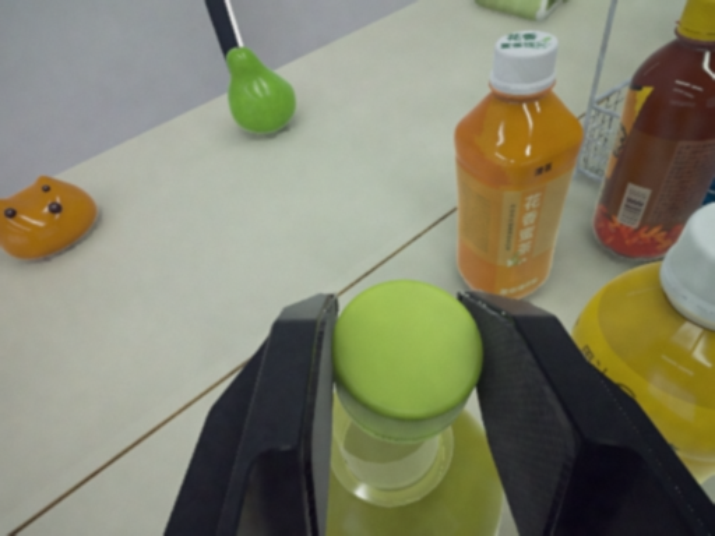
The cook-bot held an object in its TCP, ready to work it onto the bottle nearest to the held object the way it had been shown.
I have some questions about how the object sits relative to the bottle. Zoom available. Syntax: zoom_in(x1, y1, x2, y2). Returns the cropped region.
zoom_in(290, 270, 520, 500)
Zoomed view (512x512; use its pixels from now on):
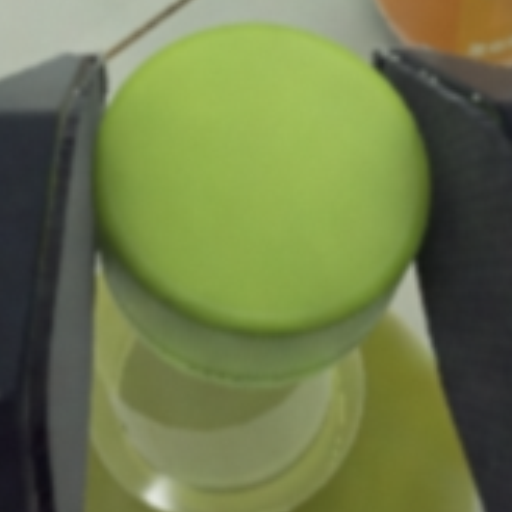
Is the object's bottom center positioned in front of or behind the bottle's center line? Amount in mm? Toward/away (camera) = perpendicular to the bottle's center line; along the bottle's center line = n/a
behind, 3.9 mm
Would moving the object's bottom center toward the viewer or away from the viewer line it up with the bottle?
toward
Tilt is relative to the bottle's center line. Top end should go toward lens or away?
away
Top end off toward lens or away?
toward
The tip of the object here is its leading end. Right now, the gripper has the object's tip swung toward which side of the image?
Left
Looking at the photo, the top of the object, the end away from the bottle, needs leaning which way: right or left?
left
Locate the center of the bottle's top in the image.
(204, 308)
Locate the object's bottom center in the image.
(246, 235)
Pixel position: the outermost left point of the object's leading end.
(100, 261)
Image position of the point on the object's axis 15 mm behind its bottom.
(257, 175)
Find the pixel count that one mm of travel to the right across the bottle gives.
10.0
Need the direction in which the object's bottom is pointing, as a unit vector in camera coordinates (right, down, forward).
[0.02, 0.55, 0.84]
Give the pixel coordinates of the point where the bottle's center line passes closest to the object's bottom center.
(197, 282)
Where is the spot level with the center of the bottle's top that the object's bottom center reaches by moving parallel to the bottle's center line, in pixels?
(251, 262)
